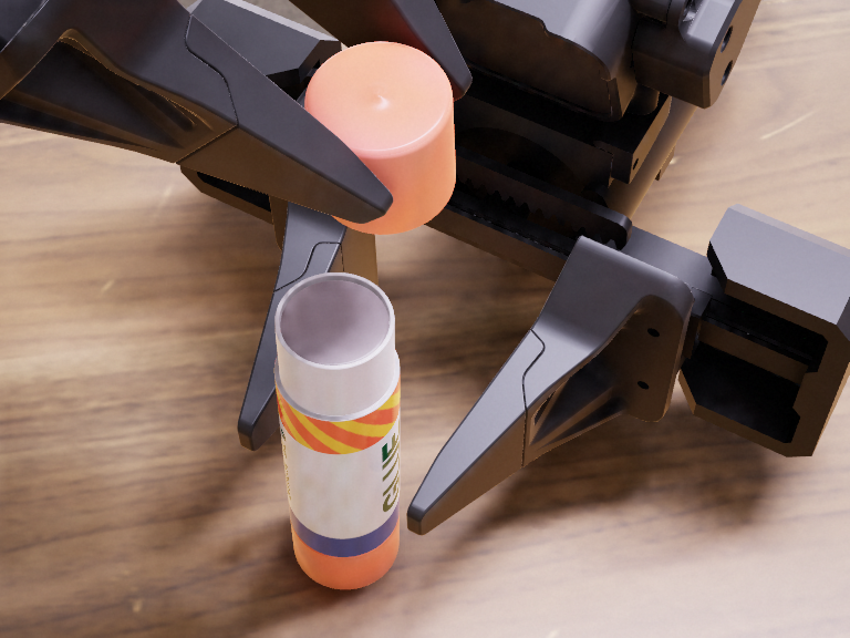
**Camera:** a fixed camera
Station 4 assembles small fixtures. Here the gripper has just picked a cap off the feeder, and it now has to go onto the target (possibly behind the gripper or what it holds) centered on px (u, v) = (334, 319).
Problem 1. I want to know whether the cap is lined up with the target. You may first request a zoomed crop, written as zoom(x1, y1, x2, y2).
zoom(160, 0, 580, 420)
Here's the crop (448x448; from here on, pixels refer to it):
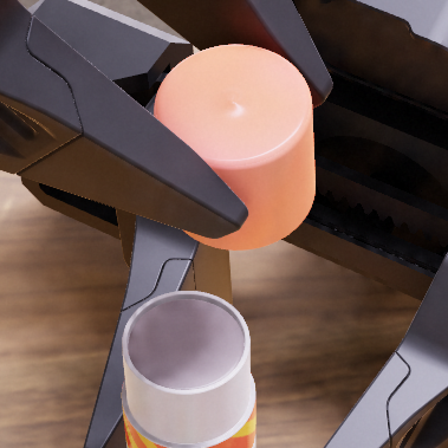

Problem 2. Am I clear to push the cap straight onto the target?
Not yet. Swing the cap's rear end 3° right and 6° farther from the camera, pivoting on its bottom. Move the cap 11.0 mm left and 11.8 mm closer to the camera. Then guide it straight on.
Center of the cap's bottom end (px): (240, 188)
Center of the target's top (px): (185, 340)
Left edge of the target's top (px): (121, 342)
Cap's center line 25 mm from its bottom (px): (232, 101)
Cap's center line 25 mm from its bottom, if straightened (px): (239, 90)
